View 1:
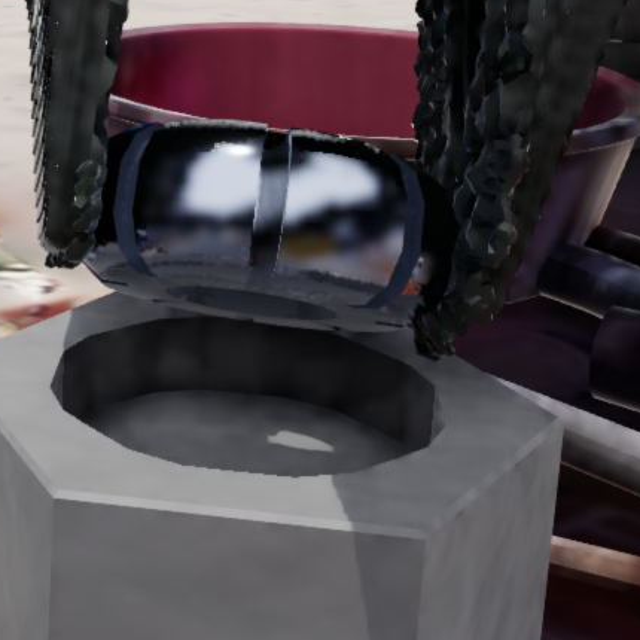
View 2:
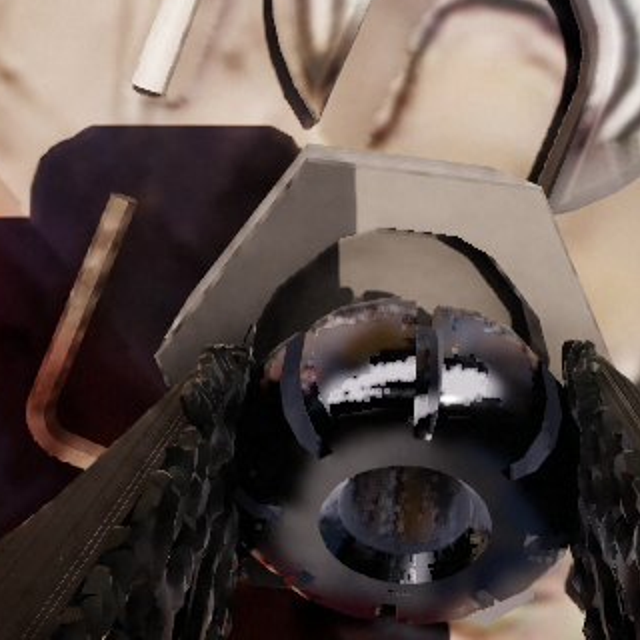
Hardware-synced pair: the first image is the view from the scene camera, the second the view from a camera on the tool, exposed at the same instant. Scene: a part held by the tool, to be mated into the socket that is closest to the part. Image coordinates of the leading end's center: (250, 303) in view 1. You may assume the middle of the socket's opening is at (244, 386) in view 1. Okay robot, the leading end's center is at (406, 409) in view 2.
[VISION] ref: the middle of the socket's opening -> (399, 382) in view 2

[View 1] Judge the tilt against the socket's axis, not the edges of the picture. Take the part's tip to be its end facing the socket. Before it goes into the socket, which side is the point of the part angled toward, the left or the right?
It's angled toward the left.
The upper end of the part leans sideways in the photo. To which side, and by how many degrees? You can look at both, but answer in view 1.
Right, 3°
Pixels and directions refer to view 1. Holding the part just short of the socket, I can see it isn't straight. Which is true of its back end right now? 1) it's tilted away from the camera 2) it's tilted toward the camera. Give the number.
1
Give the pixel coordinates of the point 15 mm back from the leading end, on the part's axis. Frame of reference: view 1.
(268, 164)
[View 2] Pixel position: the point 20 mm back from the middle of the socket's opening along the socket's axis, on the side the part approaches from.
(419, 447)
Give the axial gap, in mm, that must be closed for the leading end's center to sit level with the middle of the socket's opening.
9 mm
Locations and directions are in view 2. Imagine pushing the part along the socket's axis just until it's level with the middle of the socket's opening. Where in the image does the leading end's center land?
(398, 382)
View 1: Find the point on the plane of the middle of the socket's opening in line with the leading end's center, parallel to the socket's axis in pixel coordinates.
(245, 386)
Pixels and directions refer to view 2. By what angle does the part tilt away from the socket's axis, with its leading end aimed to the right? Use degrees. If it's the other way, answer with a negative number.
14
